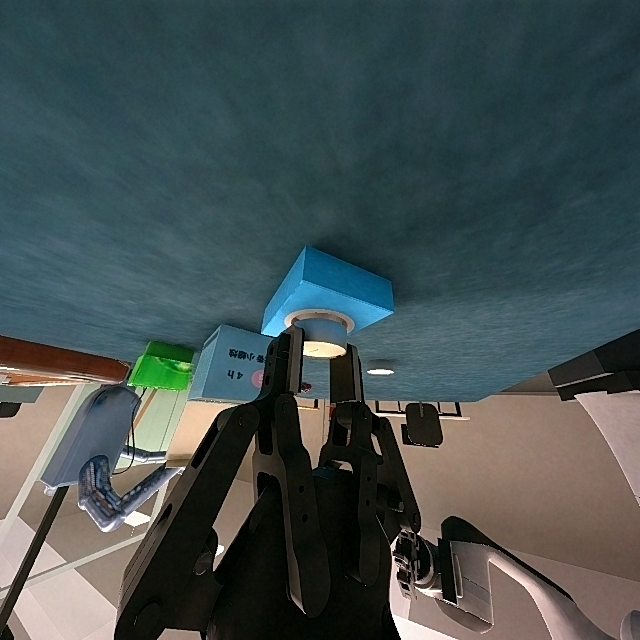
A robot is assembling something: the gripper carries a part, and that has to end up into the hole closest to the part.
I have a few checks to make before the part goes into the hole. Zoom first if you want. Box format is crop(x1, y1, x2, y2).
crop(250, 280, 350, 380)
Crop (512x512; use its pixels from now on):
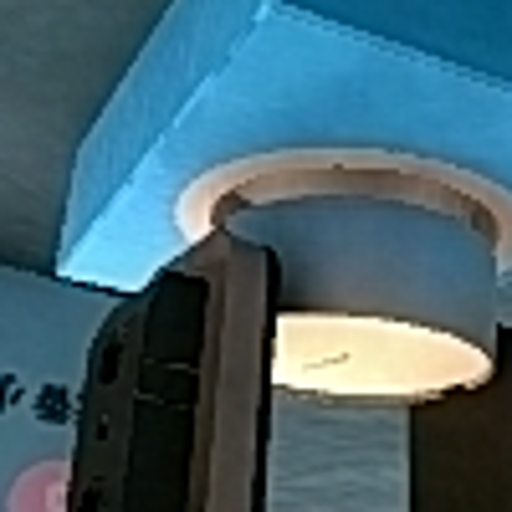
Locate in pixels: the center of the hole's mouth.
(355, 232)
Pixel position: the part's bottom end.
(353, 255)
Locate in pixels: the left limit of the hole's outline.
(210, 223)
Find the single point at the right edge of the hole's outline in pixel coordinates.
(499, 242)
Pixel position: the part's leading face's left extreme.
(211, 245)
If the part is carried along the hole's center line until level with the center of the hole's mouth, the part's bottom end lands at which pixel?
(355, 227)
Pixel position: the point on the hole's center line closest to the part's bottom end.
(353, 260)
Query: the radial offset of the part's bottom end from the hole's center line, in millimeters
1.9
